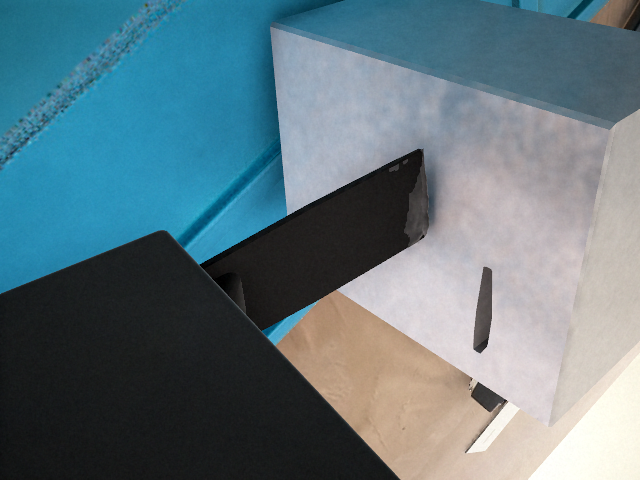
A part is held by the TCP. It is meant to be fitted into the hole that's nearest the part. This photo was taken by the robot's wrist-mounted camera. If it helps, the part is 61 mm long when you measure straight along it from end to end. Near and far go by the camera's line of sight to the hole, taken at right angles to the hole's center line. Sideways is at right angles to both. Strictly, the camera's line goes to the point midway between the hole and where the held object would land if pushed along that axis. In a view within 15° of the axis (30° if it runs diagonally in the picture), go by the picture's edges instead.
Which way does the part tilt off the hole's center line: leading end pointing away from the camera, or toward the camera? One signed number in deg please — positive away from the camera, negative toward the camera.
-1
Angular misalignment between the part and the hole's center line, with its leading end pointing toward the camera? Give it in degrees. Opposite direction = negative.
1
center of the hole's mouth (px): (484, 312)
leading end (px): (428, 193)
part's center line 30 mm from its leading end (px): (253, 290)
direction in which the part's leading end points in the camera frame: [0.76, -0.41, 0.51]
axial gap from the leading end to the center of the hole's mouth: 0.7 mm
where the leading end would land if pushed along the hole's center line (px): (431, 191)
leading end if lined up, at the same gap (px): (481, 314)
